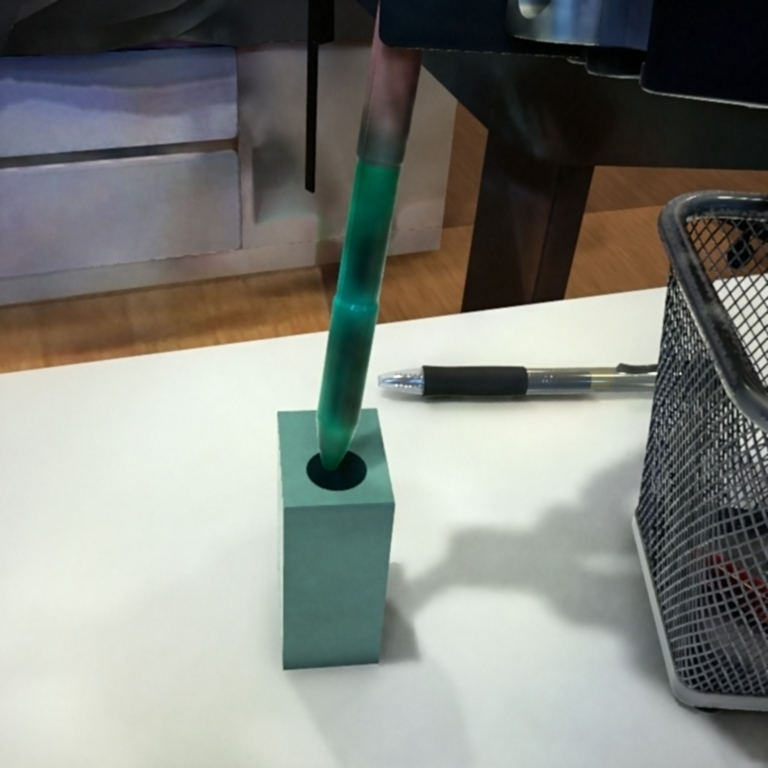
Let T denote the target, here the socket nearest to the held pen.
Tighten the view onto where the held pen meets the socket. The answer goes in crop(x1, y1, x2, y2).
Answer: crop(220, 320, 460, 560)
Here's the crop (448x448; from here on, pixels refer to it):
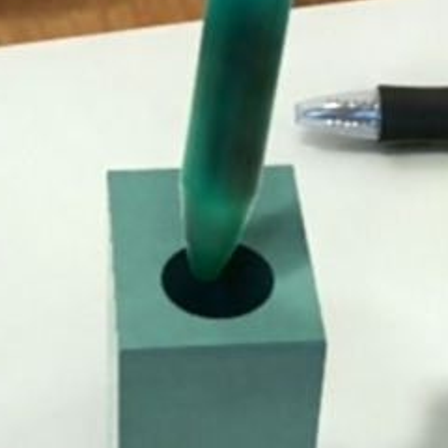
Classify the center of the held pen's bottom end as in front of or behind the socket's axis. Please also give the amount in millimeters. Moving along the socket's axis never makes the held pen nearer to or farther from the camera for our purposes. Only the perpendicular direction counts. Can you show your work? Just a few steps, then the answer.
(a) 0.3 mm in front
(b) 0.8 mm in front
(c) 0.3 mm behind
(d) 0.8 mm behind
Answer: Bottom at (204, 275), socket at (217, 279)
Gap along the axis ≈ 1.2 mm
Pushed straight in, it lands at (204, 282)
Its miss has a component of 4.3 px toward the viewer
Scale that way ≈ 5.46 px/mm
Offset = 4.3 / 5.46 = 0.8 mm
=> b
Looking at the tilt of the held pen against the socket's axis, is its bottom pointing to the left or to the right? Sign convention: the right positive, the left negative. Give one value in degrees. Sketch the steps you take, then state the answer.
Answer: Bottom at (204, 275)
30 mm back along its center line: (239, 60)
If it were straight, that would be at (212, 86)
The difference has a component of 25.5 px to the right
At about 8.54 px/mm, that's 25.5 / 8.54 = 3.0 mm
Its back end leans asin(3.0 / 30) = 6° that way, so its bottom points to the left
=> -6
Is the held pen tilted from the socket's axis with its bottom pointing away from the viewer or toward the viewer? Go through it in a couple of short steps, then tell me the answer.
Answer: If it were straight, the held pen would be seen about 47° from end-on
It's seen about 59° from end-on
Its back end leans 59 - 47 = 12° away from the viewer, so its bottom points toward the viewer
=> Toward
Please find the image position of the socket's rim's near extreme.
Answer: (216, 319)
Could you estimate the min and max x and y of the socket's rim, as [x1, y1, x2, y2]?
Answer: [160, 240, 274, 319]
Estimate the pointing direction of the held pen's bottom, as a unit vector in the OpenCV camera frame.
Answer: [-0.16, 0.89, 0.42]
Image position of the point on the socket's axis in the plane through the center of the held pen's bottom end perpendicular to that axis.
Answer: (218, 272)
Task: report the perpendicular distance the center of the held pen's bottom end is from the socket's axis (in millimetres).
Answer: 1.9
